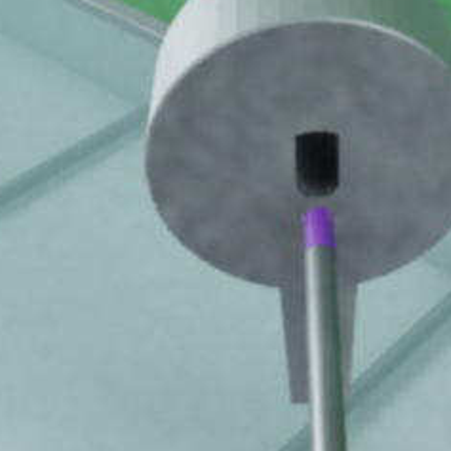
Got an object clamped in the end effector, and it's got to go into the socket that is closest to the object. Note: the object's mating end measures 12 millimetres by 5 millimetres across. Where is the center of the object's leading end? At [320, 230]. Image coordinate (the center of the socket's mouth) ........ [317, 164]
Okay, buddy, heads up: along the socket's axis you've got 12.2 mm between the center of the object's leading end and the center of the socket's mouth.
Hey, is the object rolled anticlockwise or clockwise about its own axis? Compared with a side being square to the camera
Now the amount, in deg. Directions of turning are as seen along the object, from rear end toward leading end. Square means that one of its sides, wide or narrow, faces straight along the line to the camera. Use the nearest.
3.8 deg anticlockwise
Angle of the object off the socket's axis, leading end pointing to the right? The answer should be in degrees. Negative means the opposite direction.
0.6
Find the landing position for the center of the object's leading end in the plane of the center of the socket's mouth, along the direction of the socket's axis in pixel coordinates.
[317, 188]
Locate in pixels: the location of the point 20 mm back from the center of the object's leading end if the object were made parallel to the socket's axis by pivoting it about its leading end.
[325, 311]
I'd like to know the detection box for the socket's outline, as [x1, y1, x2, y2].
[295, 131, 338, 197]
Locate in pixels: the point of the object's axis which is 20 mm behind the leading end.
[324, 312]
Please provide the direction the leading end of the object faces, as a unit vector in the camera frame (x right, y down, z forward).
[-0.11, -0.49, 0.86]
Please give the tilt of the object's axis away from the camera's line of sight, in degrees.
40.7
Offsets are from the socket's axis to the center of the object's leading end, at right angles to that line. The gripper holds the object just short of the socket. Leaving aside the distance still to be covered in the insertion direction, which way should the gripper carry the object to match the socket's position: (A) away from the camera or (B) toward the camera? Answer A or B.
B
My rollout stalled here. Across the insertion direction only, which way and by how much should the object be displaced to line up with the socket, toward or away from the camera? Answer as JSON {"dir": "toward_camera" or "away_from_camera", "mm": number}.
{"dir": "toward_camera", "mm": 5}
